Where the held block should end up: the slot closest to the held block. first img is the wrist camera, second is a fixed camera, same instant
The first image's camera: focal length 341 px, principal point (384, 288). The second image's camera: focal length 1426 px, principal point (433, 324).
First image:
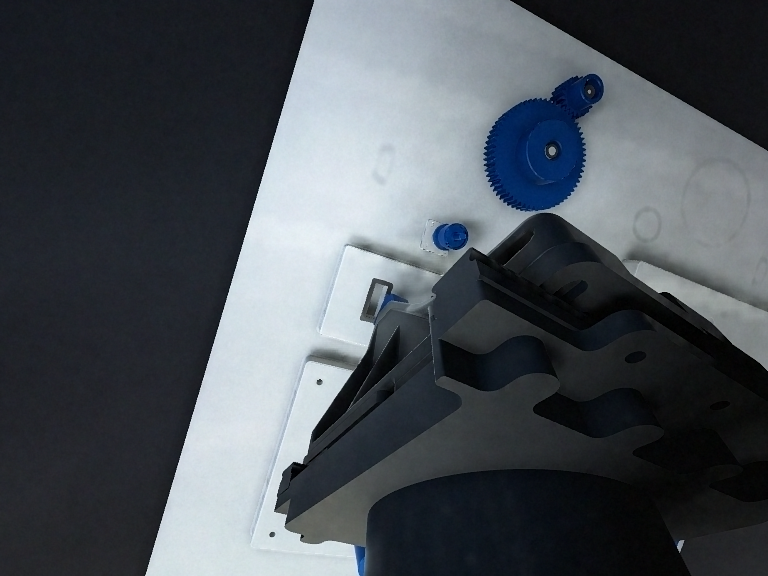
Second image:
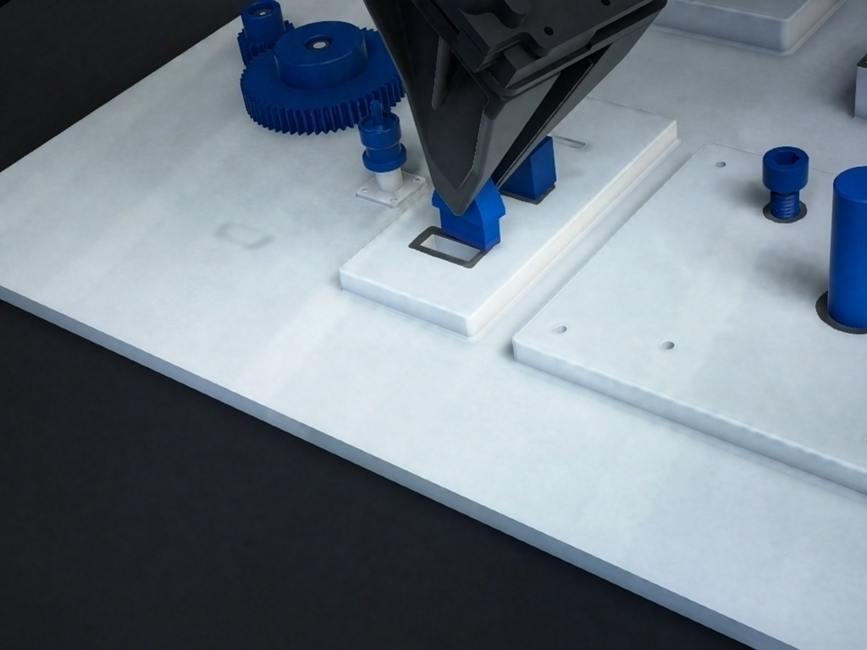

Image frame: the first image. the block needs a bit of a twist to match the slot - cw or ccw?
ccw

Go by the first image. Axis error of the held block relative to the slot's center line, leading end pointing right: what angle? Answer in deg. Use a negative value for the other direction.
-4

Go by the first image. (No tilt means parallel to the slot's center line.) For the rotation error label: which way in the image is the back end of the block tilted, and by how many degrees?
Right, 4°

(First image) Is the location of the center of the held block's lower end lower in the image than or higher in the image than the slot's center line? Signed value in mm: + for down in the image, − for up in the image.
5.3

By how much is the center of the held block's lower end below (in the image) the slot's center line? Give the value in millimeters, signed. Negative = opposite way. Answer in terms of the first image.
5.3
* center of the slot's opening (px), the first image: (376, 301)
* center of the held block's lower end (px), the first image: (385, 311)
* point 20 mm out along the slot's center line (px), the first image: (385, 307)
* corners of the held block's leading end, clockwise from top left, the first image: (386, 293), (397, 298), (383, 328), (372, 324)
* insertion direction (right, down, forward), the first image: [-0.22, -0.12, 0.97]
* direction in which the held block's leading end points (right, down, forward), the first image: [-0.29, -0.14, 0.95]
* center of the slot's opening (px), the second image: (450, 246)
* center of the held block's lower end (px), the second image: (470, 236)
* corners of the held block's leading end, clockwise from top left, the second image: (441, 231), (456, 222), (500, 242), (485, 251)
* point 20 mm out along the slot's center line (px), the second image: (441, 191)
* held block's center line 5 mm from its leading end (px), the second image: (469, 222)
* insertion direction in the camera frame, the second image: [0.14, 0.77, 0.63]
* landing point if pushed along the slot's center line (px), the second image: (471, 239)
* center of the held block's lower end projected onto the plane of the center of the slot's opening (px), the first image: (384, 310)
